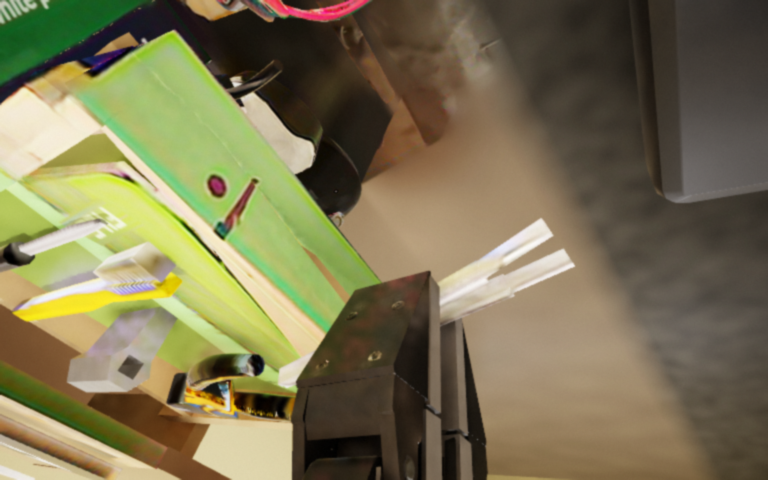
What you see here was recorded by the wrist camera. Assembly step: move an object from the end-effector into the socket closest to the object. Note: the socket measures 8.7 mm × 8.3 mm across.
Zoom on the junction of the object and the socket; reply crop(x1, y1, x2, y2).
crop(50, 160, 370, 480)
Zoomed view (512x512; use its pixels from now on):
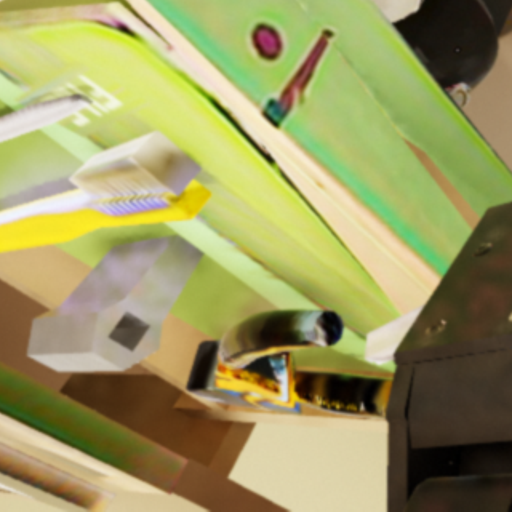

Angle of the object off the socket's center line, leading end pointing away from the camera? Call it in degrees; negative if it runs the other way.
-9

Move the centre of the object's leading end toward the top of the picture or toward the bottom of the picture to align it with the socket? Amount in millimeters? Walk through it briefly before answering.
Leading end at (371, 349), socket at (129, 331)
Gap along the axis ≈ 99.5 mm
Pushed straight in, it lands at (131, 357)
Its miss has a component of 26.3 px toward the bottom of the picture
Scale that way ≈ 3.61 px/mm
Offset = 26.3 / 3.61 = 7.3 mm
=> Up, 7.3 mm

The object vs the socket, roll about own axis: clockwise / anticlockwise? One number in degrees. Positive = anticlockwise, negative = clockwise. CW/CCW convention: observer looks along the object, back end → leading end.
3

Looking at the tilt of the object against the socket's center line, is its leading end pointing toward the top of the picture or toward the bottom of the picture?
Down

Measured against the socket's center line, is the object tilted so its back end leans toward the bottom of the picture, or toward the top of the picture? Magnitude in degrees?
Up, 19°
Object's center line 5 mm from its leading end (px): (390, 341)
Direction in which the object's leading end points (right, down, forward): [-0.84, 0.46, 0.28]
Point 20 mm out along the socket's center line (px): (166, 328)
